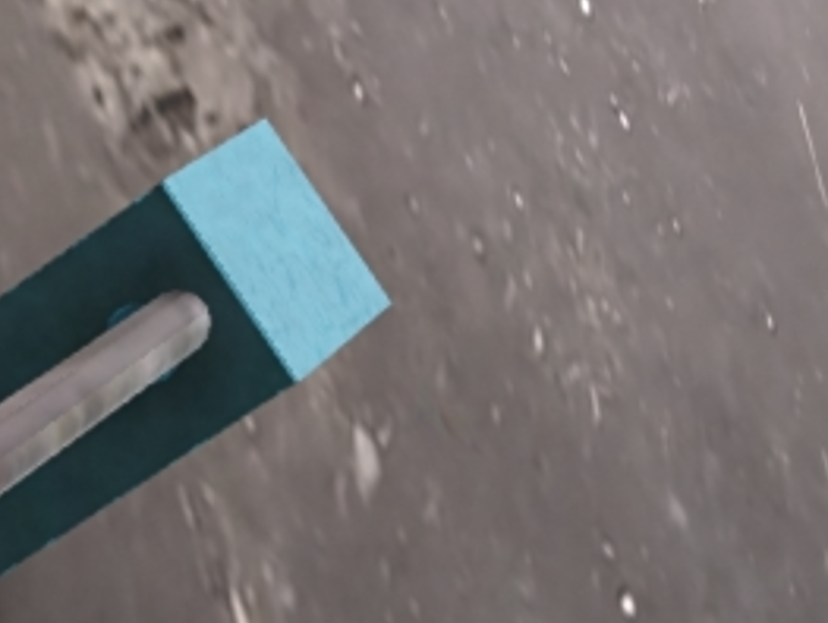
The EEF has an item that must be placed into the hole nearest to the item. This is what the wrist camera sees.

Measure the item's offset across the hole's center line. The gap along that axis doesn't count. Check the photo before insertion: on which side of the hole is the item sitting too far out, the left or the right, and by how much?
The right, 6.0 mm
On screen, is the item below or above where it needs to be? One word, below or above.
above
